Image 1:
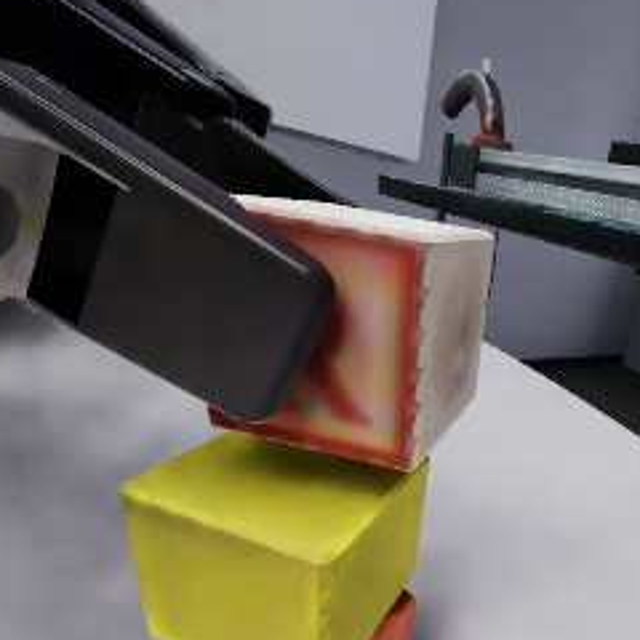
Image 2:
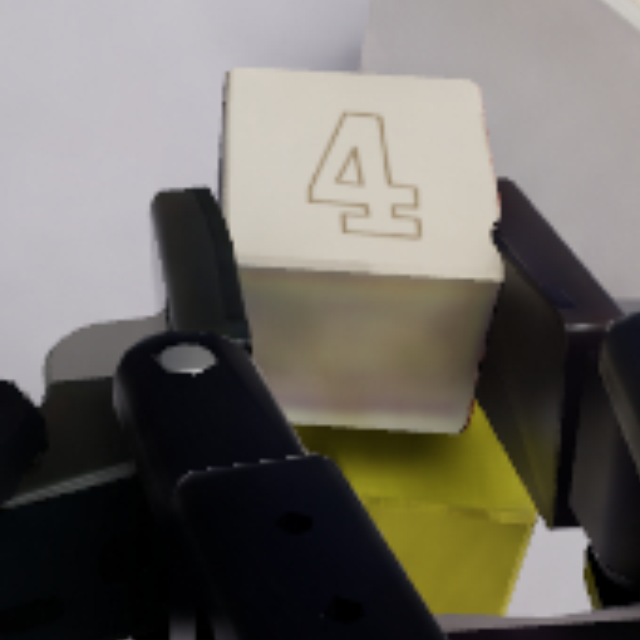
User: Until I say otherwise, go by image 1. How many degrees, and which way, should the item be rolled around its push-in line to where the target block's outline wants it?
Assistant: 4.3° clockwise.

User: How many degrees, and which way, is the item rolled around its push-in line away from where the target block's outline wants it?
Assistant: 4.3° counterclockwise.

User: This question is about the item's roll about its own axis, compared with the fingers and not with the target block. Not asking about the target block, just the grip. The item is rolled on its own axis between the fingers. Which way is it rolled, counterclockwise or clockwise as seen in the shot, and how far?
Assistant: Clockwise, 7.0°

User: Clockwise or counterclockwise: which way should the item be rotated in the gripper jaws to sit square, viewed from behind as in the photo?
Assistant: Counterclockwise

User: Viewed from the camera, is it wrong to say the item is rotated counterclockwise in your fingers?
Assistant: Yes

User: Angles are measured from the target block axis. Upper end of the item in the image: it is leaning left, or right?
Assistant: left

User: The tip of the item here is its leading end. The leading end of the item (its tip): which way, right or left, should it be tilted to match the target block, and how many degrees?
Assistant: Left, 2.1°

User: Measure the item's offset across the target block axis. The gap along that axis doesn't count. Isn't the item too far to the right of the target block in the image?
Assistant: Yes

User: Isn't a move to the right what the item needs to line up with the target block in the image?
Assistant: No

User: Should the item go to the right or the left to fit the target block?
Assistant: It should go to the left.

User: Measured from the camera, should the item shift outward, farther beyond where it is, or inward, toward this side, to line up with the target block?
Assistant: Inward

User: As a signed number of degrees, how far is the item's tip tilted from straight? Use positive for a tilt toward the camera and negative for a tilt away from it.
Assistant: +2.1°

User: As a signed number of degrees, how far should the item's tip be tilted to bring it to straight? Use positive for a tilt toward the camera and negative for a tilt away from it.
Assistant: -2.1°
